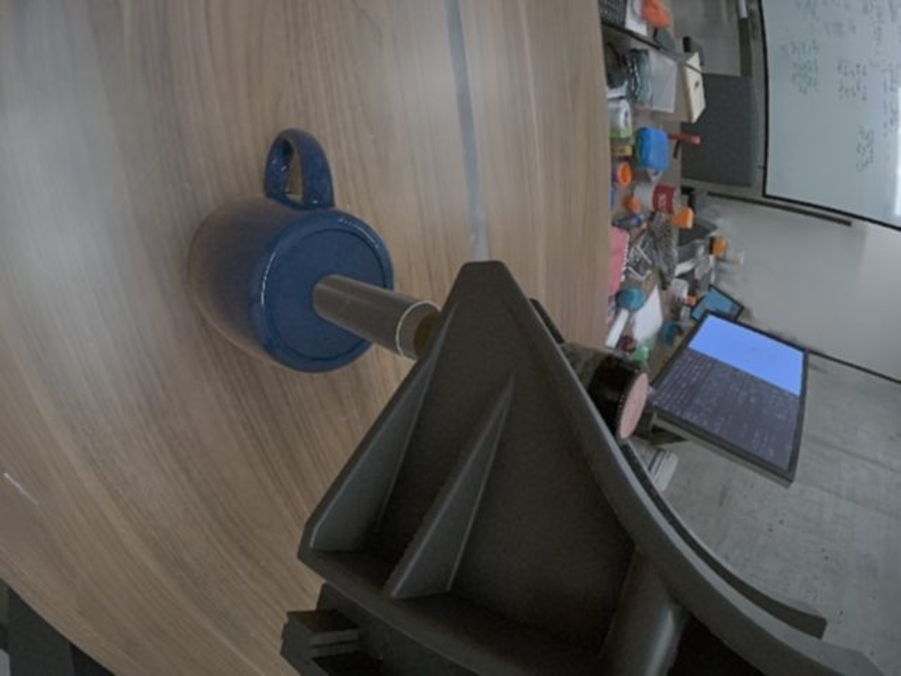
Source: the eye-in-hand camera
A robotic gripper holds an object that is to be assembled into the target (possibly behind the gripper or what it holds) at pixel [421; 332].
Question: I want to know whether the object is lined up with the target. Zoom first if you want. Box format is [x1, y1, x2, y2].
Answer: [340, 260, 490, 410]
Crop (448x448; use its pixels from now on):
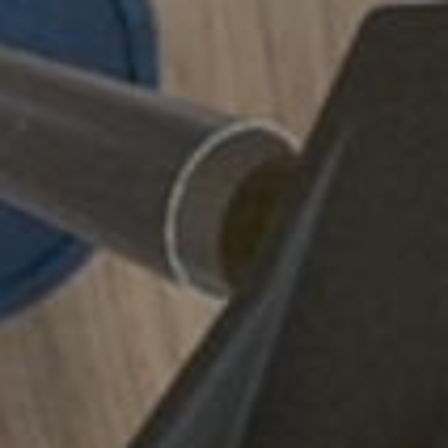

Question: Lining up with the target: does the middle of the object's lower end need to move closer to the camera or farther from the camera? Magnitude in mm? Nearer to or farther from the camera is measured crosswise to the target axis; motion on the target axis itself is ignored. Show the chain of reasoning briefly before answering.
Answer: Leading end at [278, 230], target at [244, 215]
Gap along the axis ≈ 7.4 mm
Pushed straight in, it lands at [228, 210]
Its miss has a component of 15.7 px closer to the camera
Scale that way ≈ 7.25 px/mm
Offset = 15.7 / 7.25 = 2.2 mm
Answer: farther, 2.2 mm

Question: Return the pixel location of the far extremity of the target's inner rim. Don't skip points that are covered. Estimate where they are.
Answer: [301, 237]

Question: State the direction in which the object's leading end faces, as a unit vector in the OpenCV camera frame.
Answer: [-0.71, -0.24, 0.66]
